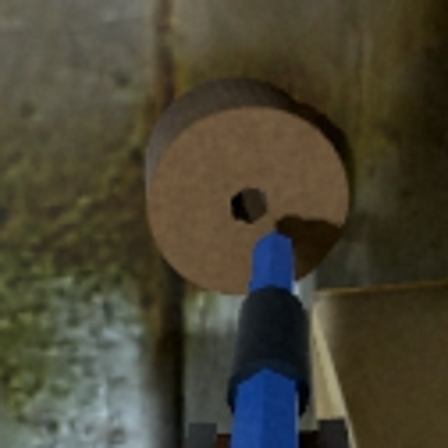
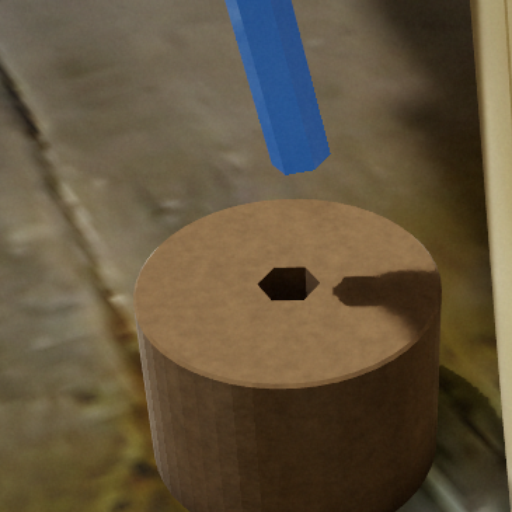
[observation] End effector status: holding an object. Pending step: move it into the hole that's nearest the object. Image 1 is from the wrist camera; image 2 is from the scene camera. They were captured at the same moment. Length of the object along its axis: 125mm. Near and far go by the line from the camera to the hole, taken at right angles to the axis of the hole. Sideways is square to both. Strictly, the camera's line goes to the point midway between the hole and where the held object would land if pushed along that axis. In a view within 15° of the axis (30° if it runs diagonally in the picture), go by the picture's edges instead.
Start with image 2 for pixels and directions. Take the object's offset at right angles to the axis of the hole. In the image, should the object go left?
Yes
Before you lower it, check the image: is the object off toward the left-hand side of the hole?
No
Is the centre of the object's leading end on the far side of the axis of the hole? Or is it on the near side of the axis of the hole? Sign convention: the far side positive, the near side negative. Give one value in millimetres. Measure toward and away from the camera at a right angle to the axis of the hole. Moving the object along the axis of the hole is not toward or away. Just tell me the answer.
-1.1
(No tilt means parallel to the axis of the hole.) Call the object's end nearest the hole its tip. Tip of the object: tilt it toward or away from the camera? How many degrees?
Away, 3°
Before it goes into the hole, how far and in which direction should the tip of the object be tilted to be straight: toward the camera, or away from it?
3° away from the camera
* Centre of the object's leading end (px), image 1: (274, 250)
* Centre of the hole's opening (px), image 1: (249, 205)
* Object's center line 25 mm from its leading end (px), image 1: (272, 283)
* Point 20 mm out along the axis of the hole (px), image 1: (260, 233)
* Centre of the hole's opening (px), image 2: (288, 283)
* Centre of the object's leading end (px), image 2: (301, 159)
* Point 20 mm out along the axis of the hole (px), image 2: (283, 184)
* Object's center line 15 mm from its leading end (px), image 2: (278, 74)
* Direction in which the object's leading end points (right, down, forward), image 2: [0.17, 0.79, 0.59]
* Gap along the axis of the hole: 25.3 mm
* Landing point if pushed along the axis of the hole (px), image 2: (306, 286)
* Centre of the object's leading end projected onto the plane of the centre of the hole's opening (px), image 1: (258, 212)
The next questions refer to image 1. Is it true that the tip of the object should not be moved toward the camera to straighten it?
No
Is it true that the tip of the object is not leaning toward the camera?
Yes
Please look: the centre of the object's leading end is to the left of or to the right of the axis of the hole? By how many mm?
Right, 1.5 mm
